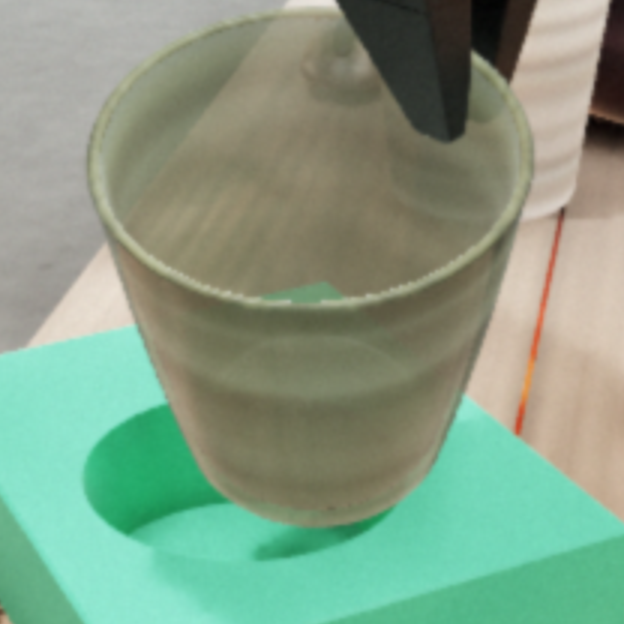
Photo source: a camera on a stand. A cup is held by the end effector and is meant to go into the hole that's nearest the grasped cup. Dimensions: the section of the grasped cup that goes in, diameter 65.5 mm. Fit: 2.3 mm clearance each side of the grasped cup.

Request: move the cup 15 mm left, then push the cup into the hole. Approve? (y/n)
No. Swing the cup's top 22° to the far side, pivoting on its leading end. Then make that move, and push it straight in.
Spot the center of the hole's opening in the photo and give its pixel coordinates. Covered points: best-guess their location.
(244,469)
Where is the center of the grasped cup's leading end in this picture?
(315,427)
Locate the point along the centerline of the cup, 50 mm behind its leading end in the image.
(311,265)
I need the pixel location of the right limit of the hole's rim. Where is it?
(407,468)
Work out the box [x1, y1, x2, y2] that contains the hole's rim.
[83, 391, 407, 561]
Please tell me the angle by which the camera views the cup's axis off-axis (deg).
38°
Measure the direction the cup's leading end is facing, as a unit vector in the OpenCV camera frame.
[0.07, 0.70, 0.71]
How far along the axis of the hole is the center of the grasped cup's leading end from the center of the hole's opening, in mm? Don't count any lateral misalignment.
11 mm
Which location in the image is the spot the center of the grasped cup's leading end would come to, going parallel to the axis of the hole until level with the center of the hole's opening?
(315,471)
